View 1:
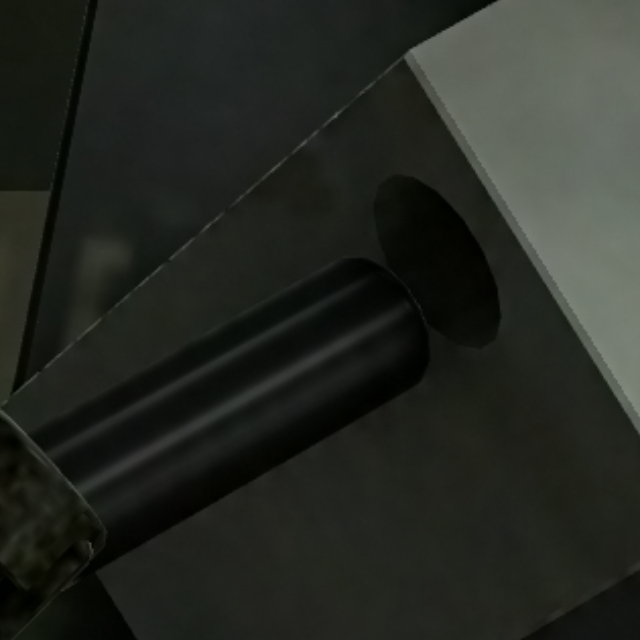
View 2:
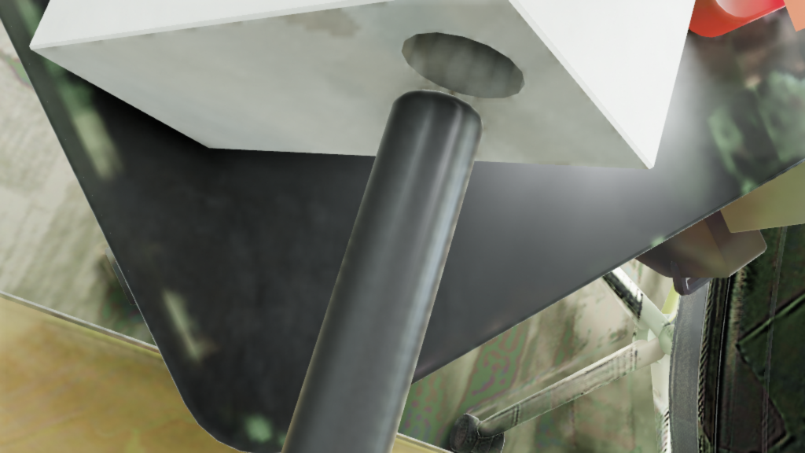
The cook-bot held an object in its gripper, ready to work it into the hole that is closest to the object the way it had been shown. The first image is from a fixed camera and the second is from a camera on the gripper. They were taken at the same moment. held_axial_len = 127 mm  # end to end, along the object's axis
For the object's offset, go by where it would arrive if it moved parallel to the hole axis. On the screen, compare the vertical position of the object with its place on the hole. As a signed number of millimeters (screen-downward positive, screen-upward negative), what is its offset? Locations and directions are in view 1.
+1.7 mm

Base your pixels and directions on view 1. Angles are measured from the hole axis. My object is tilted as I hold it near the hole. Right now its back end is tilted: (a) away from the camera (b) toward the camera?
b

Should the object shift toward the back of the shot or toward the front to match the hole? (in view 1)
Toward the front

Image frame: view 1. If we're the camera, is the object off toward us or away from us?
away from us
